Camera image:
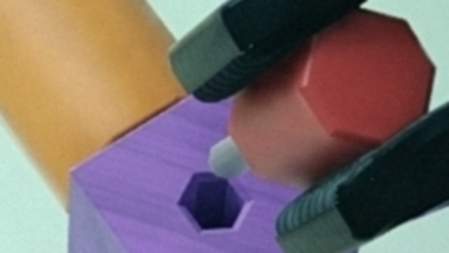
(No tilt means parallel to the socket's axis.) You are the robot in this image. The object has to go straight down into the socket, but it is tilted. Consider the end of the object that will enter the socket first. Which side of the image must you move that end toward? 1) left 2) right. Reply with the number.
2
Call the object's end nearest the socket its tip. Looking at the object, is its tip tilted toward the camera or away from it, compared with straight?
away
